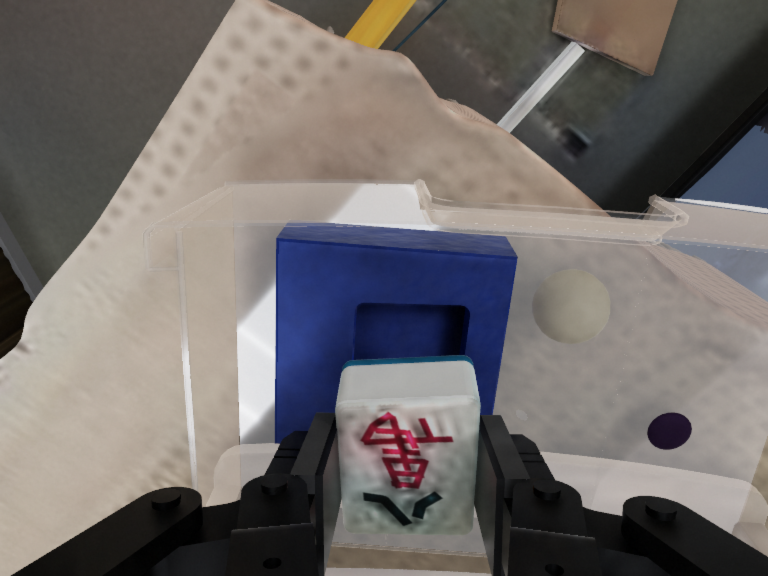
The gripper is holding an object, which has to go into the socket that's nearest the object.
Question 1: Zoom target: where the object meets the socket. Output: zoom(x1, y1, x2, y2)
zoom(240, 230, 580, 570)
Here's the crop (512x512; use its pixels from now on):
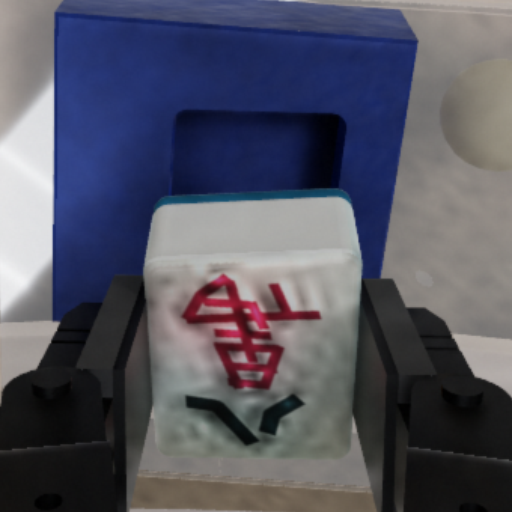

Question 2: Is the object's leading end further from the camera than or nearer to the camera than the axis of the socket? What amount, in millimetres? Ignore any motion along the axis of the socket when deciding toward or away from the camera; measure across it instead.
Further, 2 mm

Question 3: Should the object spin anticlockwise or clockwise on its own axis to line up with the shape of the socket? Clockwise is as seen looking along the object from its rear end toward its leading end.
Clockwise

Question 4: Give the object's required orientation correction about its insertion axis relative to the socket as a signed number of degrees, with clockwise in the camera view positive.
5°

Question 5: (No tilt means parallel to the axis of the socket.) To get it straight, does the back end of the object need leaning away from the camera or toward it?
Toward the camera

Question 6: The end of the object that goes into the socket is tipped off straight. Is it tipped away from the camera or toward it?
toward
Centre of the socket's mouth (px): (251, 209)
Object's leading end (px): (252, 289)
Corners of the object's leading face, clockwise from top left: (152, 186), (351, 185), (341, 381), (165, 380)
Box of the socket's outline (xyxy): [162, 101, 348, 308]
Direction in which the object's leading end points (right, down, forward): [0.03, -0.45, 0.89]
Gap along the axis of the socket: 26 mm
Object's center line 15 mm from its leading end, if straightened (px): (252, 340)
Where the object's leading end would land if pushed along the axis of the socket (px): (251, 218)
